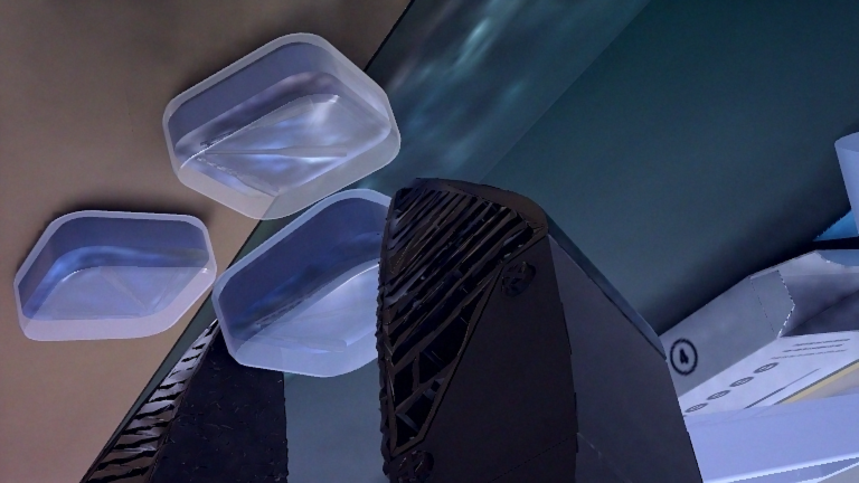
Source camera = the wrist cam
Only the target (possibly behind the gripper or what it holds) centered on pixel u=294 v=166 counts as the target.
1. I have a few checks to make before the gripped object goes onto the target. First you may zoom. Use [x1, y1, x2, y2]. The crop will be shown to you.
[110, 0, 540, 430]
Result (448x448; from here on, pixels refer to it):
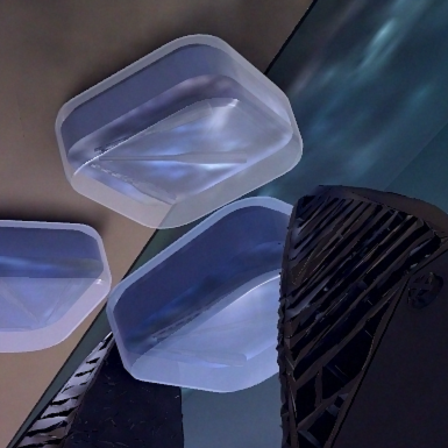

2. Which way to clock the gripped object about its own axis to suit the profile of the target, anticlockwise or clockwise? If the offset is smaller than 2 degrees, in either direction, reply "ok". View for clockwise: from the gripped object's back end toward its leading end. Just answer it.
clockwise

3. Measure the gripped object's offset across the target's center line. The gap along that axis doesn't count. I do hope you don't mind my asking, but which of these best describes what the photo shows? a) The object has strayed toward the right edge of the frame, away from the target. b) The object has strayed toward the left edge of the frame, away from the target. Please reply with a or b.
a

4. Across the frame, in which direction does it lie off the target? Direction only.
right

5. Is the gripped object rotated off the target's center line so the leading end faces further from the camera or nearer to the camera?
further

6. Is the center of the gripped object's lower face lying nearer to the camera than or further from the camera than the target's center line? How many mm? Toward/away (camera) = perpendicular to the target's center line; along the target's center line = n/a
3.1 mm nearer

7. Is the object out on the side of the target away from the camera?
No

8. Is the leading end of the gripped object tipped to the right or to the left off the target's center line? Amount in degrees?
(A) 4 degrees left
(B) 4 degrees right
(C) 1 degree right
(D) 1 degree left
A

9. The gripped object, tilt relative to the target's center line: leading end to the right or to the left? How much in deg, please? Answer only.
4 degrees left

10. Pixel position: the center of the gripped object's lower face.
[230, 265]

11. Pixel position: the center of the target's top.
[192, 172]

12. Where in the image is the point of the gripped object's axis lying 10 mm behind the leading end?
[250, 315]

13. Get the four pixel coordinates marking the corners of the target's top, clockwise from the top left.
[53, 186], [225, 89], [317, 160], [166, 240]

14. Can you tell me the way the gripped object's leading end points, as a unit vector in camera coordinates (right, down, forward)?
[-0.37, -0.82, 0.43]

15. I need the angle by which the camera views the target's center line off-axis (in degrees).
61

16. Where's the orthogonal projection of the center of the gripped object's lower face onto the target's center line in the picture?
[223, 275]

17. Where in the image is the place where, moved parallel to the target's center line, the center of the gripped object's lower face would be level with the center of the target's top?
[198, 162]

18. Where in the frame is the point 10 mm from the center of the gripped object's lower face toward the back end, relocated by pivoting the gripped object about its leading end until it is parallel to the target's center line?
[246, 318]
